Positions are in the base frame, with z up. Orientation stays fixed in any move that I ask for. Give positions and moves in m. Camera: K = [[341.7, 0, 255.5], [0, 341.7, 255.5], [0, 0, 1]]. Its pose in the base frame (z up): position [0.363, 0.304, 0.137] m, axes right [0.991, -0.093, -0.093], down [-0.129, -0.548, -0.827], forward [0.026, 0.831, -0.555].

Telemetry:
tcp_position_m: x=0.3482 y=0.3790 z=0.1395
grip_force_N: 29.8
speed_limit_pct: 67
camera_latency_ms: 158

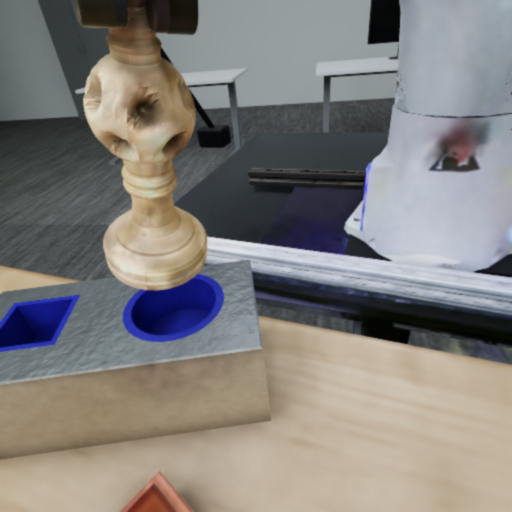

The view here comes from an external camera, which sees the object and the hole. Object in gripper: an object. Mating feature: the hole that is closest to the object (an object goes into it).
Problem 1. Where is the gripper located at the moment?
x=0.3482 y=0.3790 z=0.1395
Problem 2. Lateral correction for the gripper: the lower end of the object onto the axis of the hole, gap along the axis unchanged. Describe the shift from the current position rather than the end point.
x=-0.0014 y=0.0053 z=0.0000
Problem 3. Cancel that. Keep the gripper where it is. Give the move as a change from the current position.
x=0.0000 y=0.0000 z=0.0000
